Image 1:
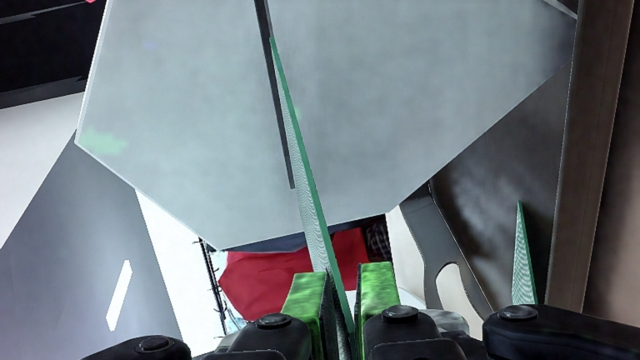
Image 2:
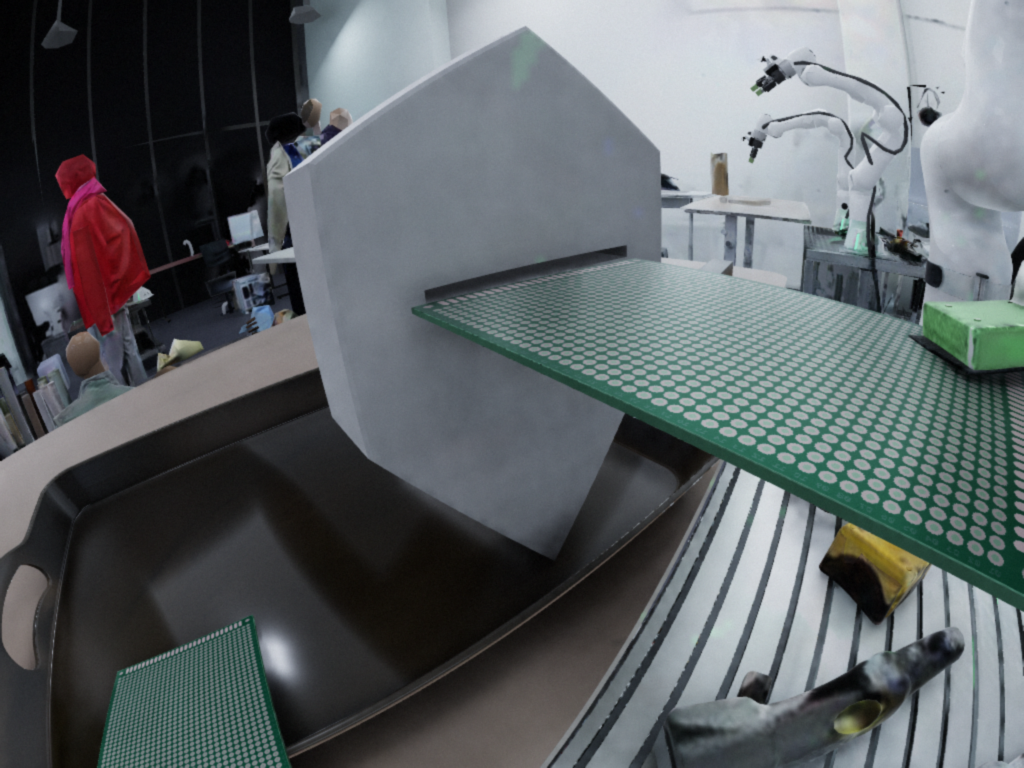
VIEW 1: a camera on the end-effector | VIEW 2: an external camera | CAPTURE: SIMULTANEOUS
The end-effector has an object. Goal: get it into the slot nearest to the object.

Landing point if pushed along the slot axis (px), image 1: [284, 121]
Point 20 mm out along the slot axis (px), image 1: [287, 129]
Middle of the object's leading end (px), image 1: [287, 133]
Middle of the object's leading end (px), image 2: [542, 279]
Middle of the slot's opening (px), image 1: [279, 101]
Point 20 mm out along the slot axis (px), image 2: [593, 277]
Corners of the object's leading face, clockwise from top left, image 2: [411, 307], [634, 258], [634, 262], [412, 313]
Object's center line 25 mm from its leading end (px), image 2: [607, 293]
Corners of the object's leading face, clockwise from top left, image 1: [269, 37], [273, 36], [303, 210], [299, 211]
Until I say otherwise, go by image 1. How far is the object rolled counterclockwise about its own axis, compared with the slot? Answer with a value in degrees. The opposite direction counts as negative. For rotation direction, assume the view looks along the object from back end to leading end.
0
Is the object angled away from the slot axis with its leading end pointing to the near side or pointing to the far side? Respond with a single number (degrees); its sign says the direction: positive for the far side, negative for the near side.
-4
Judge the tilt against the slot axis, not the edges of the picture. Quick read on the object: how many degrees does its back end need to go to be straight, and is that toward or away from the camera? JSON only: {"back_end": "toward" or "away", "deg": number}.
{"back_end": "toward", "deg": 4}
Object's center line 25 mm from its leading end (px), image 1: [298, 176]
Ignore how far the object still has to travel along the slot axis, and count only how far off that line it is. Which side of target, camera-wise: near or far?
Far.
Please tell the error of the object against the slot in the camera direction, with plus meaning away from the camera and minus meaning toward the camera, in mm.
+9 mm
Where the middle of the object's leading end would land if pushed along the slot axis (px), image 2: [522, 275]
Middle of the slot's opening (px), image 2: [544, 268]
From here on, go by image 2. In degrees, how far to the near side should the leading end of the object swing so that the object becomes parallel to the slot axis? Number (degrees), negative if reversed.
4
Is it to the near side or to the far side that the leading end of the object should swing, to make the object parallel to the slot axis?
Near side
